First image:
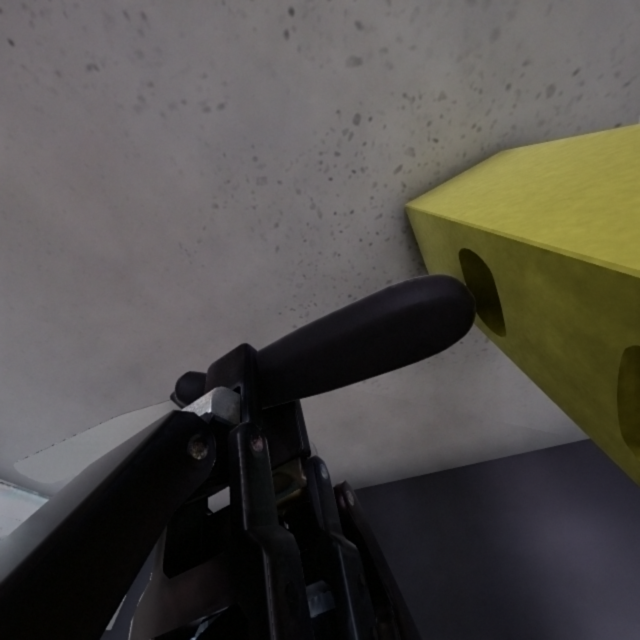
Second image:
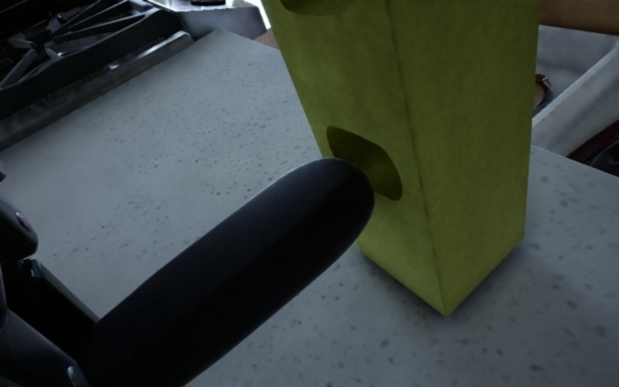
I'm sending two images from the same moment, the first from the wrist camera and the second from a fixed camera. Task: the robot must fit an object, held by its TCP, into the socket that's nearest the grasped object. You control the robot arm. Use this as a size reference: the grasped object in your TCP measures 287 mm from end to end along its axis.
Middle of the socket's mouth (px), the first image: (481, 293)
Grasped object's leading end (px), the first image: (472, 296)
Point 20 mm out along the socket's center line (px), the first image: (420, 318)
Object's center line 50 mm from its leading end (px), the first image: (339, 348)
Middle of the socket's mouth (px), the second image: (361, 162)
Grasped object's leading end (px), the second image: (361, 173)
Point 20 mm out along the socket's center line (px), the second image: (310, 202)
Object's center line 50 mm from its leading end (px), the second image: (223, 284)
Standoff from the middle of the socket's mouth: 1.9 mm
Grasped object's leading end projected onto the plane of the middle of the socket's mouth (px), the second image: (366, 169)
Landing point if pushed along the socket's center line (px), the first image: (478, 293)
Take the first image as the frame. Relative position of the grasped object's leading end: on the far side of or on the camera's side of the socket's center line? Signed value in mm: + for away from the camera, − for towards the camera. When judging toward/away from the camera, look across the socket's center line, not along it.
2.5
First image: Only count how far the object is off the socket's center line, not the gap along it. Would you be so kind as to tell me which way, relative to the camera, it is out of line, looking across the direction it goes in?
Away from the camera
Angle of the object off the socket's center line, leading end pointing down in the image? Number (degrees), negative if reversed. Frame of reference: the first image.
1
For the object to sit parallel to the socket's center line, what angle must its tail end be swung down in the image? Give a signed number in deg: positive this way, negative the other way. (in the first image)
1
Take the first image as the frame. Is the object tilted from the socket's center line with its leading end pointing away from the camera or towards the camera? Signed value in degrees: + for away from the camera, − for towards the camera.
-1
